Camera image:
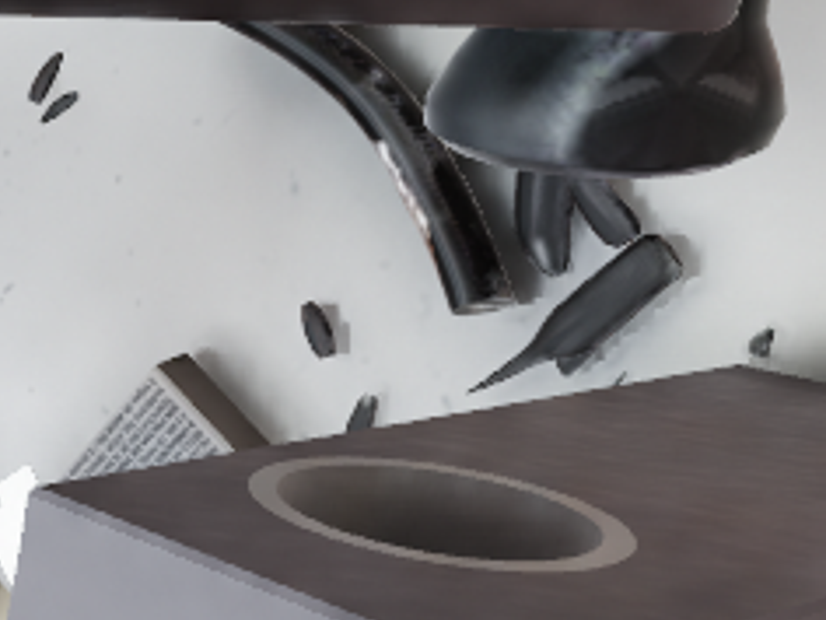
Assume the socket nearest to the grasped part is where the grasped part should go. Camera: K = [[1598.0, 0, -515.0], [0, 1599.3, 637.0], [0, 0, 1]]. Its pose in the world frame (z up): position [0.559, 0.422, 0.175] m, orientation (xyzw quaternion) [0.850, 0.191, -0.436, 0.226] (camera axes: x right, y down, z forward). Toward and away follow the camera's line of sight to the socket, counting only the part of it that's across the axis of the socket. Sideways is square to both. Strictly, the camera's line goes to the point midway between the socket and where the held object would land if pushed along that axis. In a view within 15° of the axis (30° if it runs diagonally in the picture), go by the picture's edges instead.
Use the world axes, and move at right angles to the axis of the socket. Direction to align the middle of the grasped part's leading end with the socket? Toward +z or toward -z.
+z

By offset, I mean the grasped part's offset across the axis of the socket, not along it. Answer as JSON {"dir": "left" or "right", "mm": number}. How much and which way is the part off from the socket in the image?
{"dir": "right", "mm": 2.8}

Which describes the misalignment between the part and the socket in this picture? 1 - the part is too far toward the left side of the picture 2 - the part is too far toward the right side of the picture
2

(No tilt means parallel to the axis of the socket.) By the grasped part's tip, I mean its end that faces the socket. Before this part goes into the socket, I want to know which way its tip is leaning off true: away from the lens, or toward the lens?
Away from the lens

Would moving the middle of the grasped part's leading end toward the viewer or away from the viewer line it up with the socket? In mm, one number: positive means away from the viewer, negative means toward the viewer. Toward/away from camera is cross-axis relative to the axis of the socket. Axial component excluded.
-3.1

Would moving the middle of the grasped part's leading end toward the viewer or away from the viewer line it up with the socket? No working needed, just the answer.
toward

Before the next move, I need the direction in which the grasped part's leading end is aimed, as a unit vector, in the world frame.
[0.16, -0.98, -0.14]

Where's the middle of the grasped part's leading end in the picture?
(585, 150)

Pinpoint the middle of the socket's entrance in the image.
(433, 508)

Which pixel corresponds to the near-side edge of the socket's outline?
(419, 551)

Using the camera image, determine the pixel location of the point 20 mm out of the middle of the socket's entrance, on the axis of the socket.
(516, 202)

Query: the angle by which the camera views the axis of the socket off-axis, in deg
74

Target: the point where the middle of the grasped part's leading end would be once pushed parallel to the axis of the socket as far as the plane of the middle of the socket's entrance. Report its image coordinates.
(484, 504)

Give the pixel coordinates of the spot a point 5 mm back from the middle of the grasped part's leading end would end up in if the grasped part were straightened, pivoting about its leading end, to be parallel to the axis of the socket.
(610, 64)

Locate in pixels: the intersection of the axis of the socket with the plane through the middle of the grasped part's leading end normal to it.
(530, 151)
